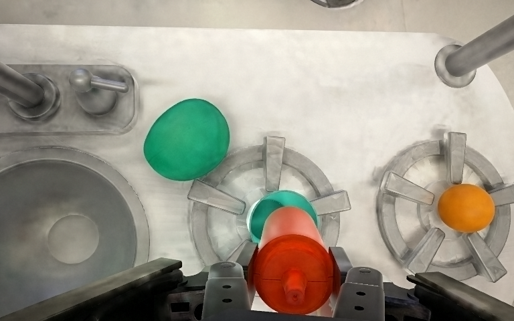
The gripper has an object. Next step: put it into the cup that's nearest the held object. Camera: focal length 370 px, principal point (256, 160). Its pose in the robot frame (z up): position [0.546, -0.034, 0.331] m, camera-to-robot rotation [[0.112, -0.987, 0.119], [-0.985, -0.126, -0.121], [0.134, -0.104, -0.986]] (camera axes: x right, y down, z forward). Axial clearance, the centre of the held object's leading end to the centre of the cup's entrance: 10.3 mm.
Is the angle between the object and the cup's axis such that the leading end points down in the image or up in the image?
Up
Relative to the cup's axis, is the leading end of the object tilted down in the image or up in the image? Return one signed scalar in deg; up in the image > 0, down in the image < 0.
+7
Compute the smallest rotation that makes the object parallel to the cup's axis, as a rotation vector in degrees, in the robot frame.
[11, 9, 0]
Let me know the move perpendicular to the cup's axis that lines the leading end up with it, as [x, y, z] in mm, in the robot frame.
[3.4, 1.6, 0.0]
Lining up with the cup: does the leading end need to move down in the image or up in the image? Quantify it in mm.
Up, 4 mm
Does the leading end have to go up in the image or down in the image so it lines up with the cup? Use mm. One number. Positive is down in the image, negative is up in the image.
-4
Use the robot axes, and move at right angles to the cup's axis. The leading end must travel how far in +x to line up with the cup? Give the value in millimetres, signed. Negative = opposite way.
+3
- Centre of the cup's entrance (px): (284, 225)
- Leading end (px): (289, 232)
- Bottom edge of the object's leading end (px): (289, 258)
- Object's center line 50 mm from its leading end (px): (291, 253)
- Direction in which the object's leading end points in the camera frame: [0.07, -0.02, 1.00]
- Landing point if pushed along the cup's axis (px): (286, 231)
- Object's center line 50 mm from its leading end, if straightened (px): (310, 240)
